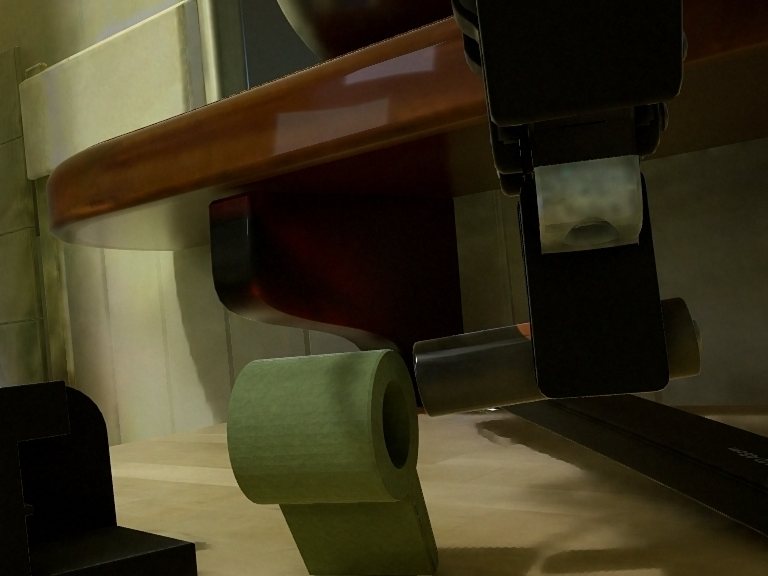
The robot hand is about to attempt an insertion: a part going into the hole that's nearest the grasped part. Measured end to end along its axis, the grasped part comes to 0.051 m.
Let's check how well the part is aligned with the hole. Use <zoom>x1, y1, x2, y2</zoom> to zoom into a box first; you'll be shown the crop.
<zoom>340, 246, 670, 576</zoom>
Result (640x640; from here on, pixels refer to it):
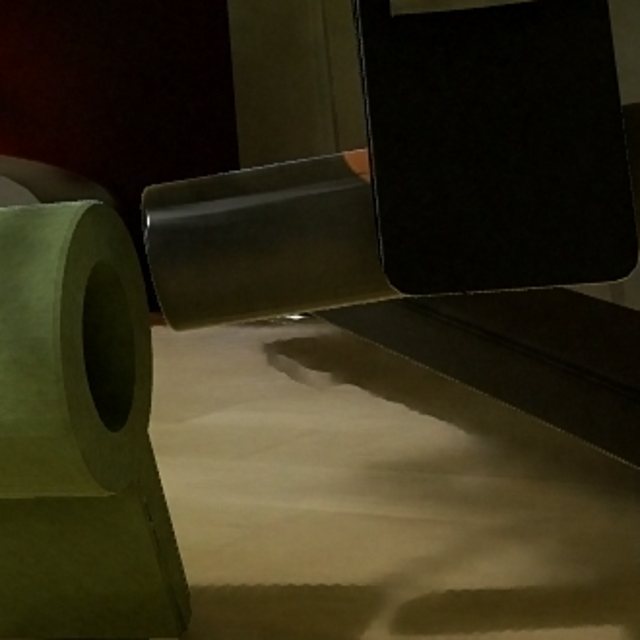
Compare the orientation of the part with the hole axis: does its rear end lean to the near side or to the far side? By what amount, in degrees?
8° to the far side
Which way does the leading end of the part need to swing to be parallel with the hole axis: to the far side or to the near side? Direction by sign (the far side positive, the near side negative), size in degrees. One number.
8
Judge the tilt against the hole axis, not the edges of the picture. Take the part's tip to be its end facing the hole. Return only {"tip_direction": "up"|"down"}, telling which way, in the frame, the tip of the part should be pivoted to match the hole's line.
{"tip_direction": "up"}
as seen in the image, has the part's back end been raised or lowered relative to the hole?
it's been raised.
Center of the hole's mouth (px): (109, 345)
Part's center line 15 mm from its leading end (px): (306, 230)
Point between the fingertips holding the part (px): (496, 275)
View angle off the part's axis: 81°
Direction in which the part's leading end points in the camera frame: [-0.96, 0.21, 0.17]
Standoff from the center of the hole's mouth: 5 mm
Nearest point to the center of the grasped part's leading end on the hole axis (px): (157, 342)
